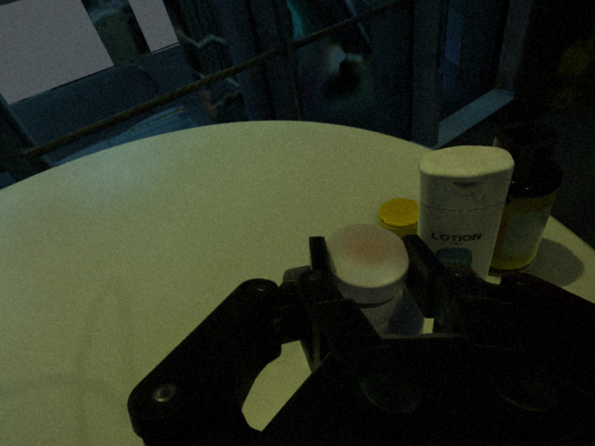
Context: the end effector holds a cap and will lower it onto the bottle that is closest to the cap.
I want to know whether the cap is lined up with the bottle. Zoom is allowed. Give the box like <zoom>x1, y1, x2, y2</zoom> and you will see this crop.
<zoom>300, 230, 430, 360</zoom>
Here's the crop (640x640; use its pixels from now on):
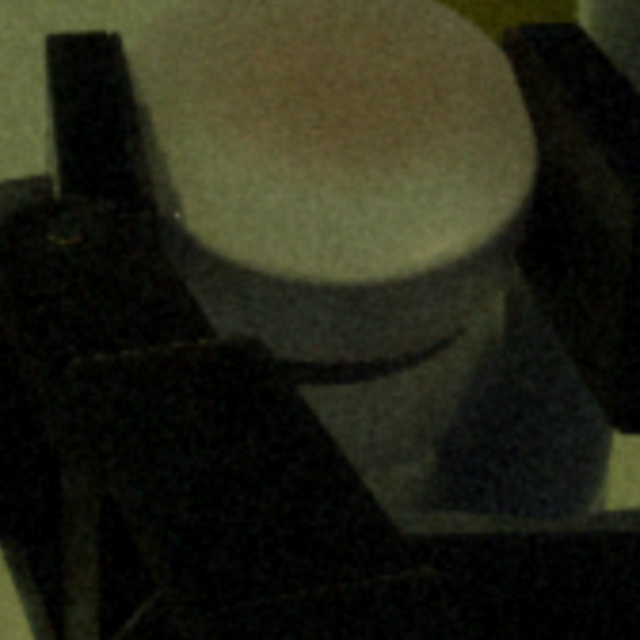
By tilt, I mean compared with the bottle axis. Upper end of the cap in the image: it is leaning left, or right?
right
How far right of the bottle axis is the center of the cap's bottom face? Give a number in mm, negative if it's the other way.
-0.4
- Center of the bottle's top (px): [322, 238]
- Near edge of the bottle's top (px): [339, 385]
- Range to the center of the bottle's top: 17.7 cm
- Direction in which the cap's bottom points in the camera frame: [0.04, 0.74, 0.68]
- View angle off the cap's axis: 40°
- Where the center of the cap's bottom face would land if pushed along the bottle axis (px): [317, 238]
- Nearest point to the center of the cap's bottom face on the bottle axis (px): [317, 194]
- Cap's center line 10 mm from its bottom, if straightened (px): [304, 123]
